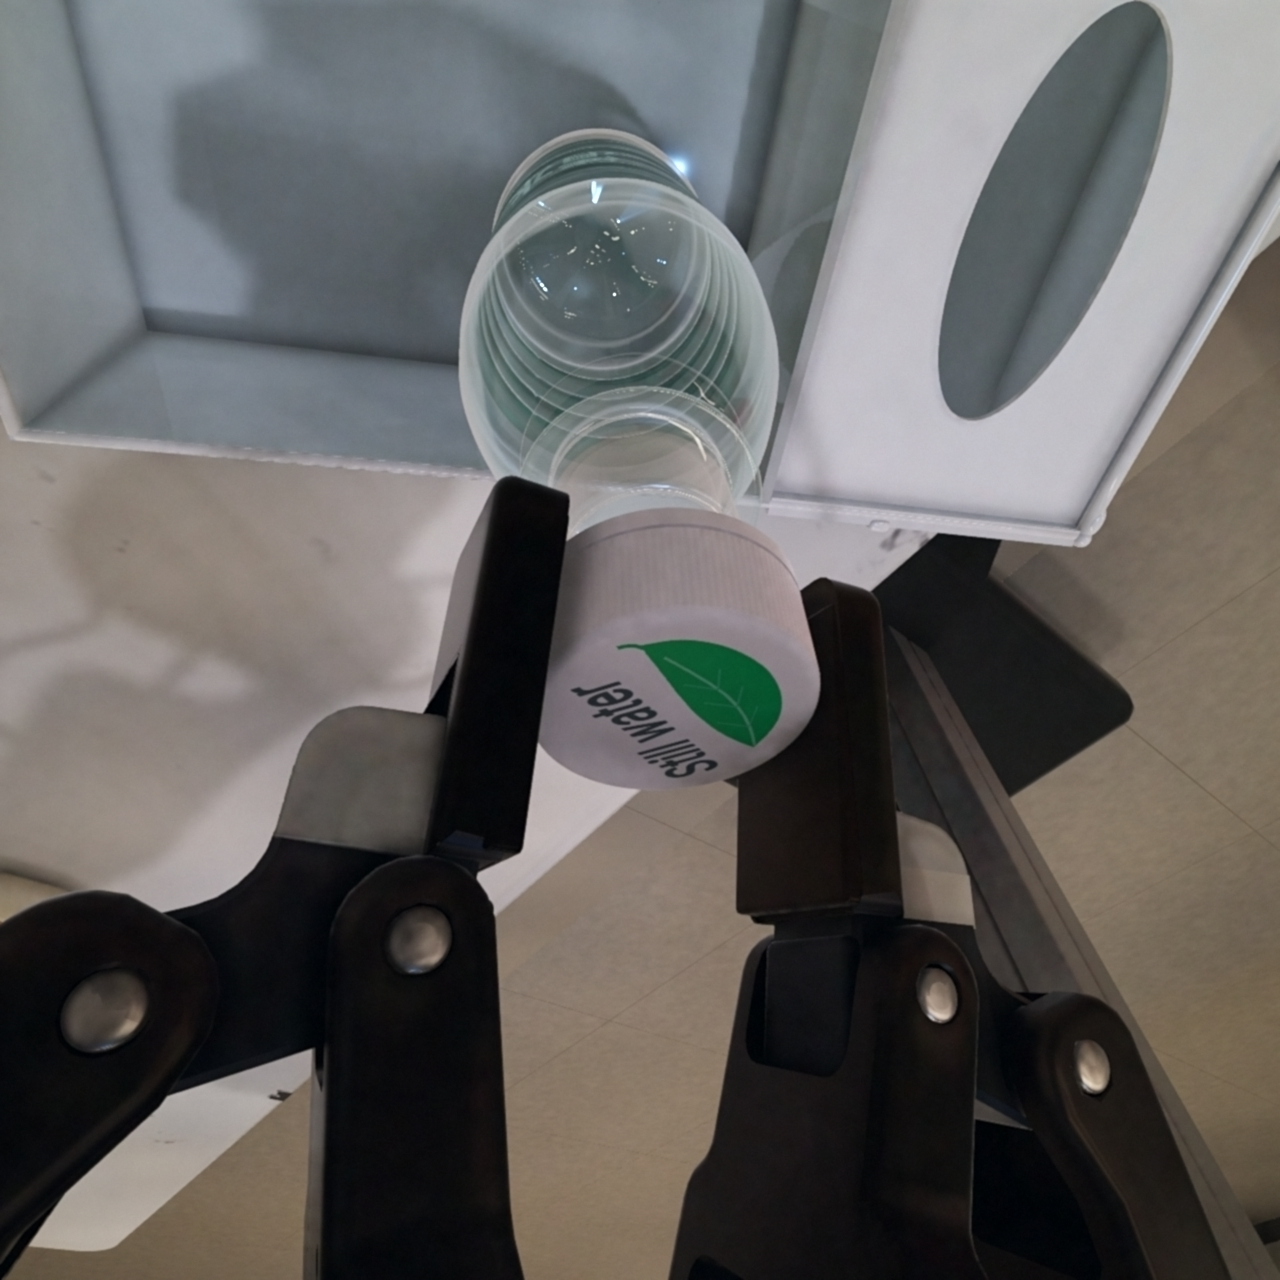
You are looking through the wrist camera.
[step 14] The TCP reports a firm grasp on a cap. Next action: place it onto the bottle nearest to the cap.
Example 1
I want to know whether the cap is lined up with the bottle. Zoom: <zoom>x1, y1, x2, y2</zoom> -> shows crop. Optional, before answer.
<zoom>480, 490, 840, 850</zoom>
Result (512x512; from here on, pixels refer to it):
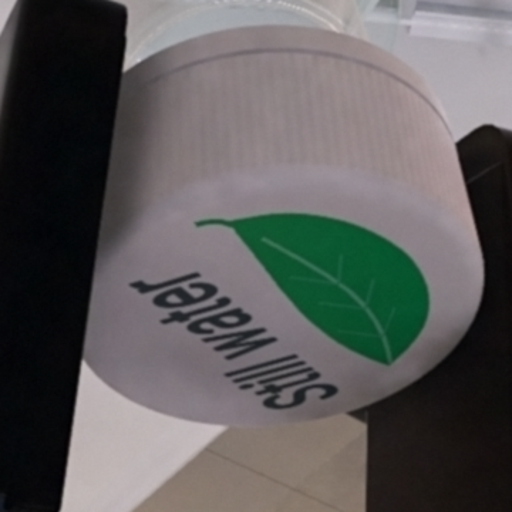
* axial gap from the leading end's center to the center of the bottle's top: 7 mm
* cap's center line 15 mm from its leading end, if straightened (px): x=277, y=297
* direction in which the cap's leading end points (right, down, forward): [-0.08, -0.74, 0.67]
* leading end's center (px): x=257, y=176
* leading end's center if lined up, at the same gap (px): x=248, y=161
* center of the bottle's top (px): x=241, y=116
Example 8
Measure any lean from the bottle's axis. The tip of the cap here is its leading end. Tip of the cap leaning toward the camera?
Yes
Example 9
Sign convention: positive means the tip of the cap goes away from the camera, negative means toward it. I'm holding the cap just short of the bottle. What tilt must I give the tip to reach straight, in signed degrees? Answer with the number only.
8.9
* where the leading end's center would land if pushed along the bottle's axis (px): x=250, y=131
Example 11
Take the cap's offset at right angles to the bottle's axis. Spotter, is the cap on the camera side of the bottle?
No
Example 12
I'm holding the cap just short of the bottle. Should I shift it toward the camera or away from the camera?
I should shift it toward the camera.
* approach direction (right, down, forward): [-0.08, -0.63, 0.78]
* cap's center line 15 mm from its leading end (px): x=277, y=318
